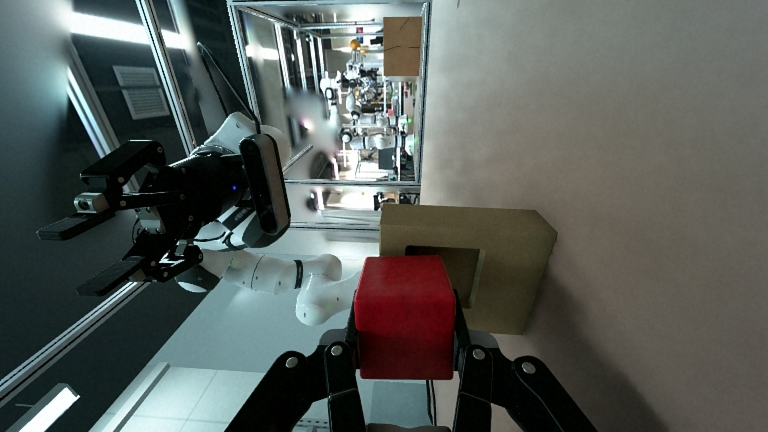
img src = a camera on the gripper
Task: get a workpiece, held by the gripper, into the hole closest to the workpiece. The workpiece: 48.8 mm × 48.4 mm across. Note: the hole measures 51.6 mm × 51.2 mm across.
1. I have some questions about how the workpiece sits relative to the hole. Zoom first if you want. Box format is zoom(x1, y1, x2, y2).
zoom(250, 142, 540, 432)
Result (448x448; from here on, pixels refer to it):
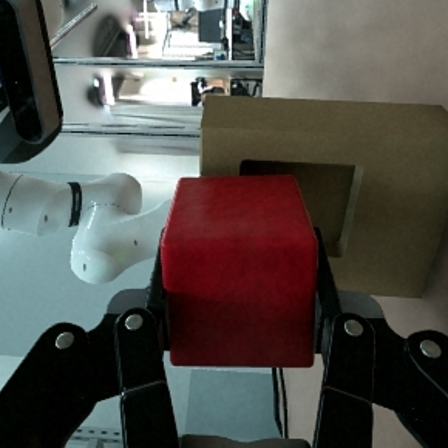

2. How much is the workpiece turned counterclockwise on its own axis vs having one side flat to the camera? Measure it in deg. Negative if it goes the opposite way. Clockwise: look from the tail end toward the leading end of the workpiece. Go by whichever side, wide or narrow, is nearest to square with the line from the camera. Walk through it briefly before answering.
Across its leading end, its midline runs from [181, 227] to [294, 226]
Square to the camera, that would run from [181, 227] to [294, 226]
So it's rolled about 0°
So: 0

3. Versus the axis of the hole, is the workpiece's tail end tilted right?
yes

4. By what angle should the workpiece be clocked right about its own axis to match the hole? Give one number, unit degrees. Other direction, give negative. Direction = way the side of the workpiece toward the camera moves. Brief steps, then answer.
Across its leading end, its midline runs from [181, 227] to [294, 226]
Matched to the hole, that would run from [181, 223] to [294, 229]
So it's rolled about 4° left
So: +4

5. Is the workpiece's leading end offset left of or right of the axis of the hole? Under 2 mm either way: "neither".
left

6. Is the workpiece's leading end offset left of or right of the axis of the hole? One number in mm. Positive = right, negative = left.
-25.4

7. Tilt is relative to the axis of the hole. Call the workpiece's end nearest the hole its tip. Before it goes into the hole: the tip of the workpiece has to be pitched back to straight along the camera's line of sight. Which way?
Toward the lens

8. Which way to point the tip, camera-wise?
Toward the camera.

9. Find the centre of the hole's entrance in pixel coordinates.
[295, 211]

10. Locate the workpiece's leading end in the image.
[237, 226]

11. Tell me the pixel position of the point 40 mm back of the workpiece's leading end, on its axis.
[239, 289]

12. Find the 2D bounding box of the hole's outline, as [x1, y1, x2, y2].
[234, 159, 364, 258]

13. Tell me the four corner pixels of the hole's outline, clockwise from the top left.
[240, 159], [364, 165], [344, 258], [234, 251]

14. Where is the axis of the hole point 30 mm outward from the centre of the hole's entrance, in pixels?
[304, 262]

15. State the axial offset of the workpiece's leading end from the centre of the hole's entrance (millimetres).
9.8 mm

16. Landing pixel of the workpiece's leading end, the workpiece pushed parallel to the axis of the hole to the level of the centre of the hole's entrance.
[237, 211]
